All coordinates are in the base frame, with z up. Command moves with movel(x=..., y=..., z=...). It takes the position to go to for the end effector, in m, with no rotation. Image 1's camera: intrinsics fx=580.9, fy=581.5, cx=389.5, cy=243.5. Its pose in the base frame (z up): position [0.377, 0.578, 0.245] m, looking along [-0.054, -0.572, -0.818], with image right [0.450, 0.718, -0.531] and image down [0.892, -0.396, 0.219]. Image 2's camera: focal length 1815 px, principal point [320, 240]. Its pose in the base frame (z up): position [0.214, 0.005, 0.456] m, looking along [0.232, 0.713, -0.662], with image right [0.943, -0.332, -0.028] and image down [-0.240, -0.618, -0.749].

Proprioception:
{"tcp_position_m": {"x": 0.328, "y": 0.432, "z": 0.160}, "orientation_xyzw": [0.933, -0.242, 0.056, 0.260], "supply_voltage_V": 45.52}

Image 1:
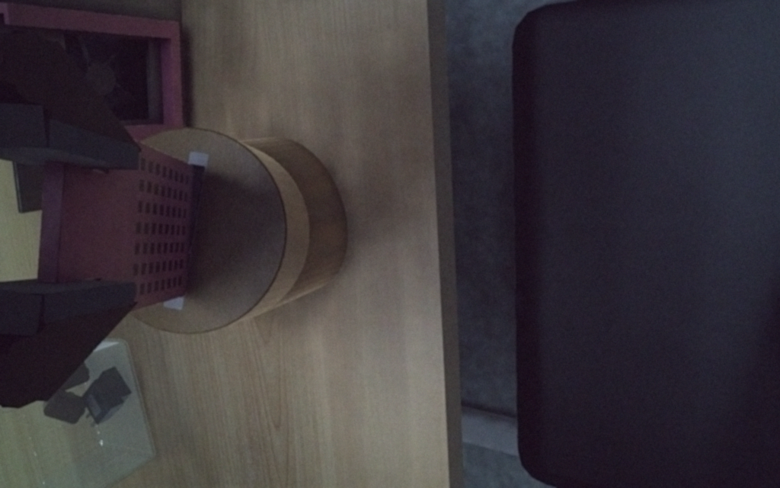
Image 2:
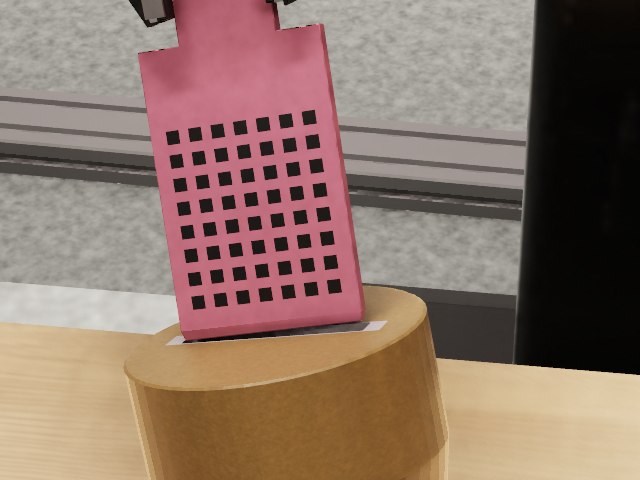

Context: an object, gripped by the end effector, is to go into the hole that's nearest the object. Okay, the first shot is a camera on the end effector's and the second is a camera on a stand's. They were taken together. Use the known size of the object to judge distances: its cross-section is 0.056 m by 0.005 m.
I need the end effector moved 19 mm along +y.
movel(x=0.328, y=0.451, z=0.160)
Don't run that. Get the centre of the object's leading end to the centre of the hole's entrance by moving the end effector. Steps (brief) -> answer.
Now at {"x": 0.328, "y": 0.432, "z": 0.160}
Move by {"x": 0.000, "y": -0.001, "z": -0.001}
x: 0.328 + 0.000 = 0.328
y: 0.432 - 0.001 = 0.431
z: 0.160 - 0.001 = 0.159
So: movel(x=0.328, y=0.431, z=0.159)
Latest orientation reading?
[0.933, -0.242, 0.056, 0.260]
